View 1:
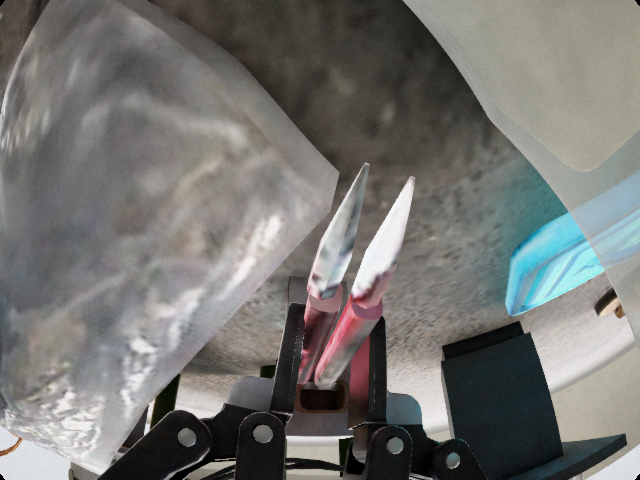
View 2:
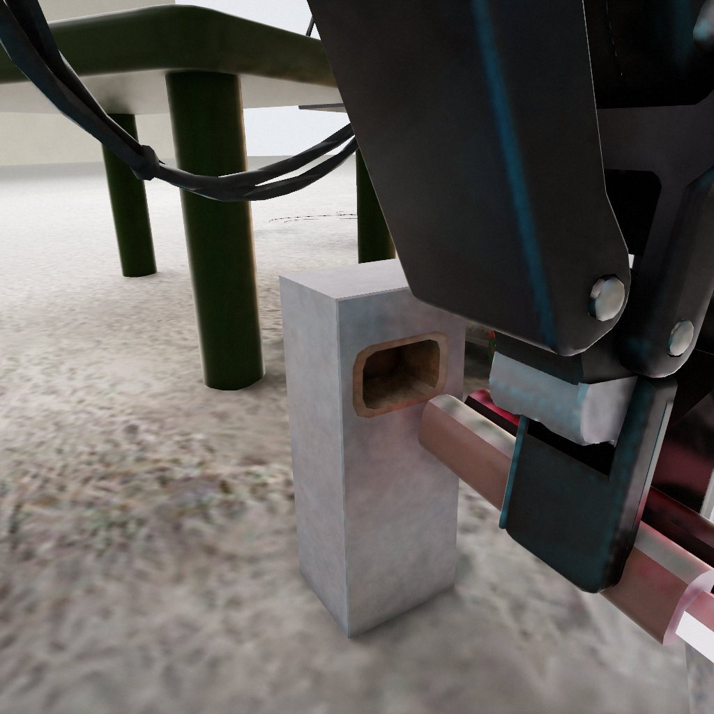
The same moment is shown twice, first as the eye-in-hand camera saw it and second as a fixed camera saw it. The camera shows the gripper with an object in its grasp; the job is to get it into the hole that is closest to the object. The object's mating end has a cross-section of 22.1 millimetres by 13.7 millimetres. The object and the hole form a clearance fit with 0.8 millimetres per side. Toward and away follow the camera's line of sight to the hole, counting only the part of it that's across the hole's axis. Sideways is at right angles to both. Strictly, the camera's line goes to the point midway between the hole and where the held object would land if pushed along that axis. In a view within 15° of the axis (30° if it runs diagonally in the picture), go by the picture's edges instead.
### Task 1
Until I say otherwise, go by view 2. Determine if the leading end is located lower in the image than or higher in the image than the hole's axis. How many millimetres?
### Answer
lower, 3.0 mm

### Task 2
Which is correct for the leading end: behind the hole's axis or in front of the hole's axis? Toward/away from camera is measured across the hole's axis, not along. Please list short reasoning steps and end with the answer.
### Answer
View 2: leading end at [455, 417], hole at [402, 374]
View 1: leading end at [312, 373], hole at [322, 396]
Let g be the gap along the axis, d the offset away from view 2's camera, and s the offset downward in view 2
s ≈ 3.0 mm
In view 2 it looks 16.3 mm out along the axis: 0.65 g + 0.76 d - 0.01 s = 16.3
In view 1 it looks -11.2 mm across the axis (right is positive): -0.99 d - 0.12 s = -11.2
Solving: g = 12.3 mm, d = 10.9 mm
So: behind

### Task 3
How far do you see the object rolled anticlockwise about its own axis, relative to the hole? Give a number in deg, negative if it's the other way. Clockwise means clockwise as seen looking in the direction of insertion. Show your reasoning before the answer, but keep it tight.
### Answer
Across its leading end, its midline runs from [450, 441] to [460, 392]
Matched to the hole, that would run from [453, 440] to [458, 392]
So it's rolled about 7° clockwise
So: -7

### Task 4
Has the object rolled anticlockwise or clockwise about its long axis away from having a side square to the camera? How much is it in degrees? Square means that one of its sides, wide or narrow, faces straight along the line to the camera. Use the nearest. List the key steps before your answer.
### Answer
Across its leading end, its midline runs from [450, 441] to [460, 392]
Square to the camera, that would run from [439, 440] to [471, 394]
So it's rolled about 33° anticlockwise
So: anticlockwise, 33°

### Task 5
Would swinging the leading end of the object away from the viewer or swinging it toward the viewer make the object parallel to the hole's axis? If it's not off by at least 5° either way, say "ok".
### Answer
ok

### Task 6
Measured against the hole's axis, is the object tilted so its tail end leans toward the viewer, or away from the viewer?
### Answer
away
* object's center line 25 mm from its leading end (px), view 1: [322, 352]
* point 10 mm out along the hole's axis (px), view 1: [326, 392]
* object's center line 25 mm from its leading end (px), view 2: [531, 470]
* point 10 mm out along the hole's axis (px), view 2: [427, 387]
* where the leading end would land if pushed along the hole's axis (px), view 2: [424, 399]
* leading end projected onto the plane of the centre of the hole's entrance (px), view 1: [309, 379]

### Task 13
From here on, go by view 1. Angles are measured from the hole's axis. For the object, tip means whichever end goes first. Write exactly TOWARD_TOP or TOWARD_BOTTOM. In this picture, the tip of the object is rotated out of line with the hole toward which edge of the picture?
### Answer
TOWARD_BOTTOM

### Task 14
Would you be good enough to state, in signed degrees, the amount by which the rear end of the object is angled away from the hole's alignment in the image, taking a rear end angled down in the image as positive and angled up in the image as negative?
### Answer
-5°

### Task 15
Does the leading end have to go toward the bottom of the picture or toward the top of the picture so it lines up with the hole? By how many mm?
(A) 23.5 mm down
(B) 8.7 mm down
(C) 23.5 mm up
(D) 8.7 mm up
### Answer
B

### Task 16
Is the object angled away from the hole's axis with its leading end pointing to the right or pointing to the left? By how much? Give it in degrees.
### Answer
left, 1°

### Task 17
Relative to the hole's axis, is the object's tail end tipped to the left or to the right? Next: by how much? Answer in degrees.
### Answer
right, 1°
